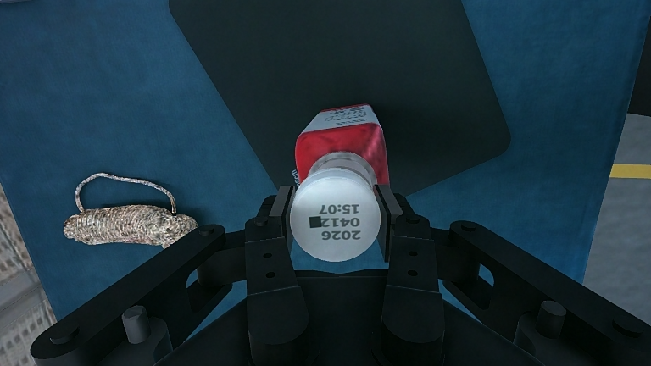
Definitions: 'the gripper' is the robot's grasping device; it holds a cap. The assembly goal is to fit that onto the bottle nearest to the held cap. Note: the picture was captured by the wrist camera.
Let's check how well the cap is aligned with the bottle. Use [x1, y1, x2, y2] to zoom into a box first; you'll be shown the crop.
[240, 150, 390, 300]
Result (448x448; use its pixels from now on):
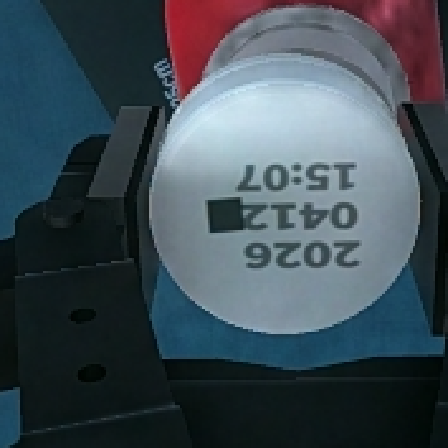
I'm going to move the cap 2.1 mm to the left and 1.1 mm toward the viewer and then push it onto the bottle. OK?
Not yet. That move goes the wrong way. Swing the cap's back end 5 degrees to the left and 5 degrees away from the viewer, pivoting on its leading end. Shift the cap 2.1 mm to the right and 1.1 mm toward the viewer. Then guide it straight on.
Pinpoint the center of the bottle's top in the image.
[299, 142]
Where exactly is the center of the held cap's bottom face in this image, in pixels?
[282, 174]
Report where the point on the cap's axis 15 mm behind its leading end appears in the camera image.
[284, 209]
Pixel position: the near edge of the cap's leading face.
[299, 53]
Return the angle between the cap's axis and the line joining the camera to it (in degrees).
19 degrees
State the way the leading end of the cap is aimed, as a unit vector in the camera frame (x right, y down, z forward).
[0.00, -0.26, 0.97]
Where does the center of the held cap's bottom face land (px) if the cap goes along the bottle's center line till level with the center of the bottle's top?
[286, 146]
